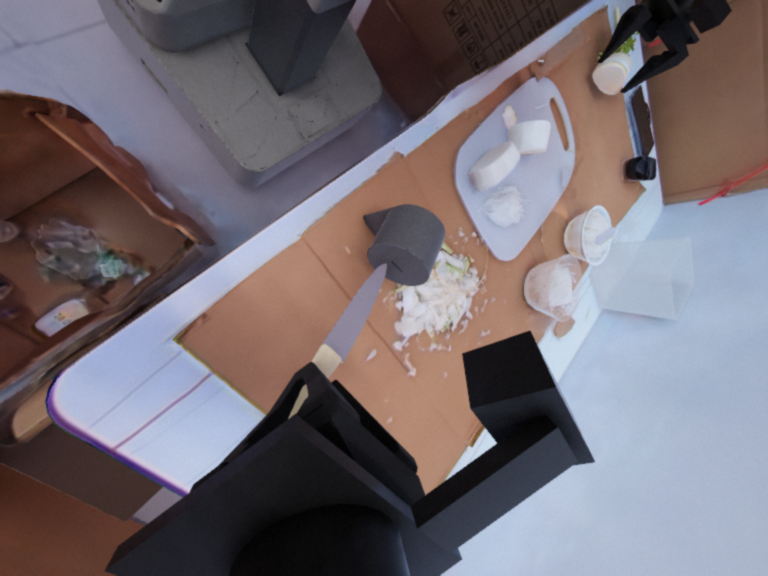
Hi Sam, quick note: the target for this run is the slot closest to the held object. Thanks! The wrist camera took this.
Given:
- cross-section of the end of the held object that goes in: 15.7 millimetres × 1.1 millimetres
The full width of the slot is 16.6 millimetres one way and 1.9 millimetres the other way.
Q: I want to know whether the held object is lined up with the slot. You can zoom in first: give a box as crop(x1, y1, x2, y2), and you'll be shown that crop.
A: crop(340, 220, 440, 320)
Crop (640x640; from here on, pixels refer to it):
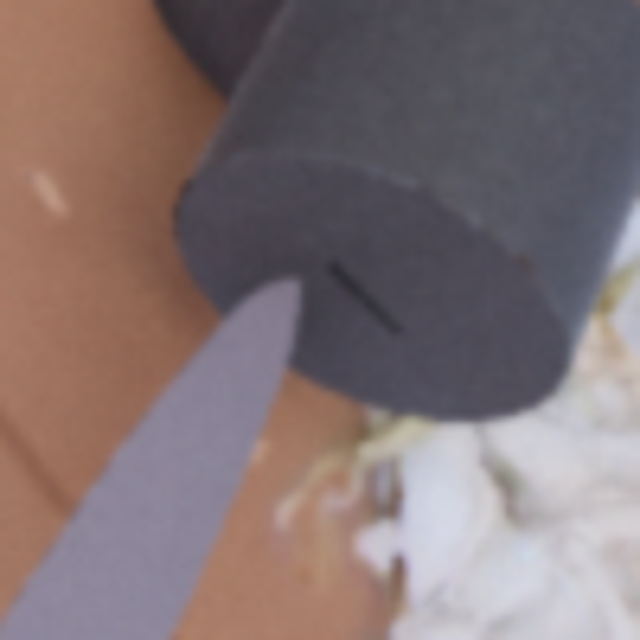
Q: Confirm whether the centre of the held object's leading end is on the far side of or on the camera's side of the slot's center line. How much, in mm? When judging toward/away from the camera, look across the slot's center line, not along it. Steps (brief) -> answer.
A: Leading end at [296, 281], slot at [366, 299]
Gap along the axis ≈ 3.4 mm
Pushed straight in, it lands at [305, 263]
Its miss has a component of 6.0 px towards the camera
Scale that way ≈ 3.48 px/mm
Offset = 6.0 / 3.48 = 1.7 mm
So: camera's side, 1.7 mm
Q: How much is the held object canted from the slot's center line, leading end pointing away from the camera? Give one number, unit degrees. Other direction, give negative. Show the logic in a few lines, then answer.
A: If it were straight, the held object would be seen about 59° from end-on
It's seen about 47° from end-on
Its rear end leans 59 - 47 = 12° towards the camera, so its leading end points away from the camera
So: 12
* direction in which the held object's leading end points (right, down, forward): [0.39, -0.69, 0.62]
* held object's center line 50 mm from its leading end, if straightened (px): [153, 566]
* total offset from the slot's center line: 10.7 mm
